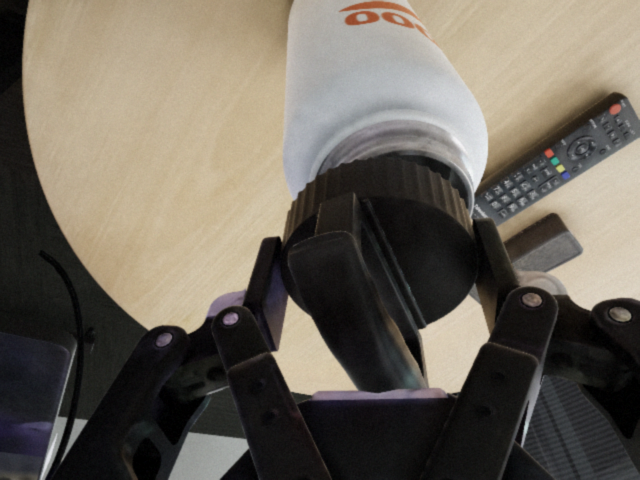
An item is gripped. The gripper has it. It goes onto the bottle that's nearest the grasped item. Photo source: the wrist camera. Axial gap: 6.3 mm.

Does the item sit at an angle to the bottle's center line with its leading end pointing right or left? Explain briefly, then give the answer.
Leading end at (375, 235)
50 mm back along its center line: (380, 346)
If it were straight, that would be at (398, 345)
The difference has a component of 17.4 px left
At about 3.39 px/mm, that's 17.4 / 3.39 = 5.1 mm
Its back end leans asin(5.1 / 50) = 6° that way, so its leading end points right
Answer: right
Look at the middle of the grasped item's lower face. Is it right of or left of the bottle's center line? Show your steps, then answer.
Leading end at (375, 235), bottle at (398, 215)
Gap along the axis ≈ 6.3 mm
Pushed straight on, it lands at (373, 224)
Its miss has a component of 26.7 px left
Scale that way ≈ 2.62 px/mm
Offset = 26.7 / 2.62 = 10.2 mm
Answer: left
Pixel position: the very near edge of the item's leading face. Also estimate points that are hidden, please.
(355, 158)
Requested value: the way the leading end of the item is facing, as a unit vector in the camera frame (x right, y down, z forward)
[0.06, -0.67, 0.74]
